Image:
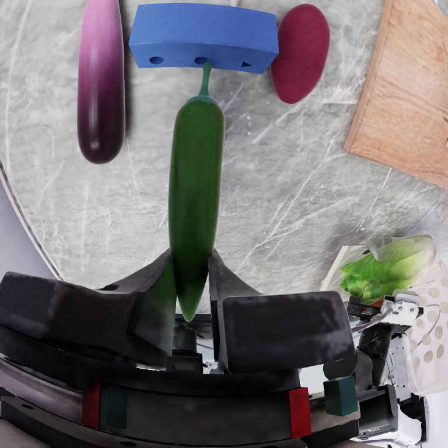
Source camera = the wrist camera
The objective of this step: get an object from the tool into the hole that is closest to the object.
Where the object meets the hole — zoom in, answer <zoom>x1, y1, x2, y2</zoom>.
<zoom>150, 30, 250, 130</zoom>
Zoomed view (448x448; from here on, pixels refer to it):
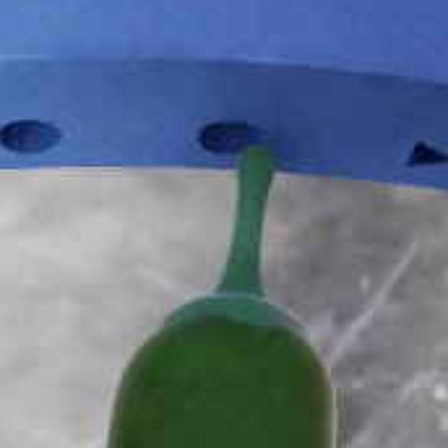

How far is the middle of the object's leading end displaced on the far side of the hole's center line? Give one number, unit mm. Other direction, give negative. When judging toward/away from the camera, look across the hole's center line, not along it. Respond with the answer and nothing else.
0.5

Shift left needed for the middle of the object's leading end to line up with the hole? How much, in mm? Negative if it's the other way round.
3.8

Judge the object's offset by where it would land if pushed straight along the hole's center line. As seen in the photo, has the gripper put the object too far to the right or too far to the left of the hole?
It has put it too far to the right.

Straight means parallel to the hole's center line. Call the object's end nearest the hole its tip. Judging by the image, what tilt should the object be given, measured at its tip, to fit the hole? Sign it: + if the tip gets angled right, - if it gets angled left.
-3°

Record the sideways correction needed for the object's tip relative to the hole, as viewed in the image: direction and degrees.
Left, 3°
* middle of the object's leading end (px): [258, 152]
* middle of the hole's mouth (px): [229, 138]
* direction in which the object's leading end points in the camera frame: [0.08, -0.98, -0.18]
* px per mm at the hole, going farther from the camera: 3.7
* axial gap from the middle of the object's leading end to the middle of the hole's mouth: 2.0 mm
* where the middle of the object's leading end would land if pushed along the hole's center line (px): [259, 140]
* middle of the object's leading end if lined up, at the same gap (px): [229, 150]
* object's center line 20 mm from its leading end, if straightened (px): [251, 282]
